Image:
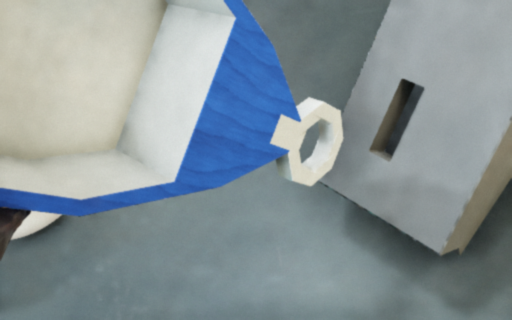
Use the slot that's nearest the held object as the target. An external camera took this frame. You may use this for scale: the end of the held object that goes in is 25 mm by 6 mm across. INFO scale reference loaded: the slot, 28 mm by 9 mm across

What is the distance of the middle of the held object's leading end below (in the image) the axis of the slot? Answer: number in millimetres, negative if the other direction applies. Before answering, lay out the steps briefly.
Leading end at (330, 150), slot at (395, 120)
Gap along the axis ≈ 25.3 mm
Pushed straight in, it lands at (365, 151)
Its miss has a component of 33.7 px down in the image
Scale that way ≈ 2.83 px/mm
Offset = 33.7 / 2.83 = 11.9 mm
Answer: +11.9

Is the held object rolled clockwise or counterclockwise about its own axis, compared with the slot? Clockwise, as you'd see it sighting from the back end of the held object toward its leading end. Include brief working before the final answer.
Across its leading end, its midline runs from (322, 170) to (338, 131)
Matched to the slot, that would run from (320, 169) to (340, 132)
So it's rolled about 8° counterclockwise
Answer: Counterclockwise

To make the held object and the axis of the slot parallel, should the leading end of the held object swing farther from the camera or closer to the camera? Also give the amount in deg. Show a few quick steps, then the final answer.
If it were straight, the held object would be seen about 30° from end-on
It's seen about 32° from end-on
Its back end leans 32 - 30 = 2° farther from the camera, so its leading end points closer to the camera
Answer: 2 deg farther

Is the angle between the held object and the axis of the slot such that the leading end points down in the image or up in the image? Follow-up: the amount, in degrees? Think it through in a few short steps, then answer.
Leading end at (330, 150)
50 mm back along its center line: (229, 110)
If it were straight, that would be at (228, 148)
The difference has a component of 37.5 px up in the image
At about 4.04 px/mm, that's 37.5 / 4.04 = 9.3 mm
Its back end leans asin(9.3 / 50) = 11° that way, so its leading end points down in the image
Answer: 11 deg down

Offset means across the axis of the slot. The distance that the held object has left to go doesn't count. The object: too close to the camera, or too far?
Too far

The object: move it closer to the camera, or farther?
Closer

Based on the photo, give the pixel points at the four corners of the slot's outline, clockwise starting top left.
(401, 77), (424, 87), (389, 162), (368, 151)

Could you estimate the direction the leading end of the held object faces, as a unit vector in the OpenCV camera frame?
[0.61, 0.19, 0.77]
